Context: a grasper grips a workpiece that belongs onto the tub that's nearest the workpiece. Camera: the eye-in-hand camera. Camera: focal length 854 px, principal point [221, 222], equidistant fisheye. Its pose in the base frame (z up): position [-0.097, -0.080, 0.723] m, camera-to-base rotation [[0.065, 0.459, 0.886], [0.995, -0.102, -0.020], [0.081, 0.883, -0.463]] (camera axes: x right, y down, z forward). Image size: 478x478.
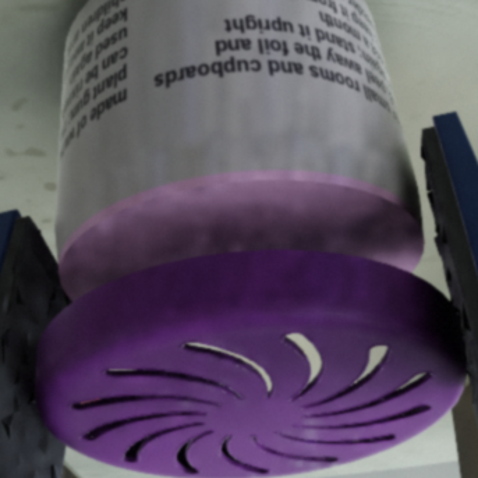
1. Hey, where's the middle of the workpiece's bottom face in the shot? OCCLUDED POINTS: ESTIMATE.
[250, 365]
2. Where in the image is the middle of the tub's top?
[243, 273]
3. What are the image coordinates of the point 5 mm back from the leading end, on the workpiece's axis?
[252, 396]
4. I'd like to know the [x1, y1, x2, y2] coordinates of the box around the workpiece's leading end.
[36, 250, 459, 440]
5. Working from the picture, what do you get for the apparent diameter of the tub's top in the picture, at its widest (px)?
363 px
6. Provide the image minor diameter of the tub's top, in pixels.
154 px
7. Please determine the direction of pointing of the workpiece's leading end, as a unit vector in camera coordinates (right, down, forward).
[-0.05, -0.82, 0.57]
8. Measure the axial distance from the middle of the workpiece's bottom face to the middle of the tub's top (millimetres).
15 mm
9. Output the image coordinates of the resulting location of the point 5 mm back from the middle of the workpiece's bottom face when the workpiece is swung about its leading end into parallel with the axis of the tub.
[253, 398]
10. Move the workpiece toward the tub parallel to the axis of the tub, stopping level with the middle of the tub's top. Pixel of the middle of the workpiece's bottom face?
[240, 272]
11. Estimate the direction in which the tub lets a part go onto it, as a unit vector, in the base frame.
[0.00, 0.00, -1.00]
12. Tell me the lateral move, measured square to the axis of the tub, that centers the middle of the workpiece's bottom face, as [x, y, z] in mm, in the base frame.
[0.5, 0.3, 0.0]
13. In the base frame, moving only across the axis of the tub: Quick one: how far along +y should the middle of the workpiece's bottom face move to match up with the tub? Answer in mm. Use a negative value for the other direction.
0
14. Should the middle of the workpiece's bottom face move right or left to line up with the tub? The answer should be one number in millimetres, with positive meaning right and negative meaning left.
0
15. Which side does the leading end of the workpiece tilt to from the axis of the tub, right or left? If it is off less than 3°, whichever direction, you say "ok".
ok
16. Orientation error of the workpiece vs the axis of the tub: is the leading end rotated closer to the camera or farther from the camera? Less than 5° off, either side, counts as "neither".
Farther
